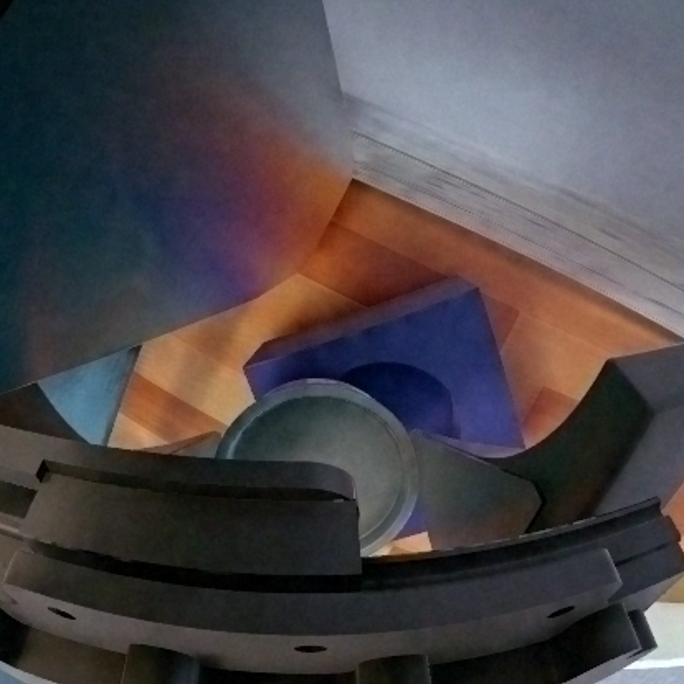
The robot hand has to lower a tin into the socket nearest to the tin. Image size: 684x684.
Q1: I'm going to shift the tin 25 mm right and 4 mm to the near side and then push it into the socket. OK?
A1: No. Swing the tin's rear end 5° left and 13° to the far side, pivoting on its leading end. Then make that move, and slide it straight in.

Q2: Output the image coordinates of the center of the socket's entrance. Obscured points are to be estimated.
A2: [383, 435]

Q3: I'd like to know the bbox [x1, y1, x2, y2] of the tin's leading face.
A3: [234, 378, 397, 526]

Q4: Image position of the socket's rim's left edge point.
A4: [304, 430]

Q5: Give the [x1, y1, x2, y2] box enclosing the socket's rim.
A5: [304, 362, 461, 497]

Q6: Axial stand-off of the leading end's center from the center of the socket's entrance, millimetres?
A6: 13 mm

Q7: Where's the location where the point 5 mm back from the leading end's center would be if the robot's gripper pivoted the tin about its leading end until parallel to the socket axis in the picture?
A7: [314, 461]
